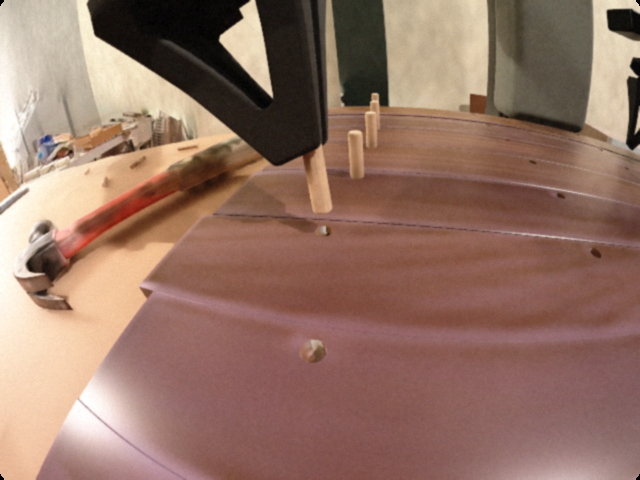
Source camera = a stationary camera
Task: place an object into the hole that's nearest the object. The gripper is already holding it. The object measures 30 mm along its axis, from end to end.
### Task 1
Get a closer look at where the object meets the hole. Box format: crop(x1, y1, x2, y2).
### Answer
crop(260, 120, 400, 260)
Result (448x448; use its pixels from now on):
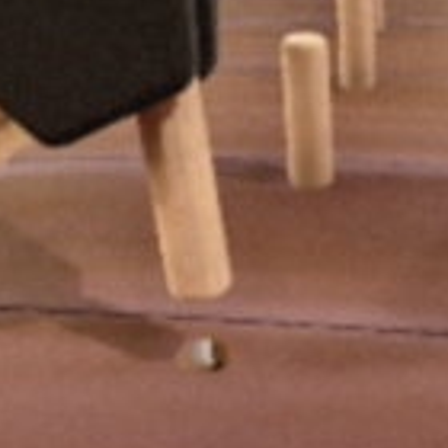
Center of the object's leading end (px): [201, 291]
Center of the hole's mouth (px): [203, 356]
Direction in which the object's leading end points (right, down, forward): [0.17, 0.89, 0.41]
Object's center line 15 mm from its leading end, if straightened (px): [184, 134]
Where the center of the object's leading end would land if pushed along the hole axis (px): [209, 358]

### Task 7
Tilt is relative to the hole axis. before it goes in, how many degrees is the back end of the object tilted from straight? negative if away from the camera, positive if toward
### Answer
-13°

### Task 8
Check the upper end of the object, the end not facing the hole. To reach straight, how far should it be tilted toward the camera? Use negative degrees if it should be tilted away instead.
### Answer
13°
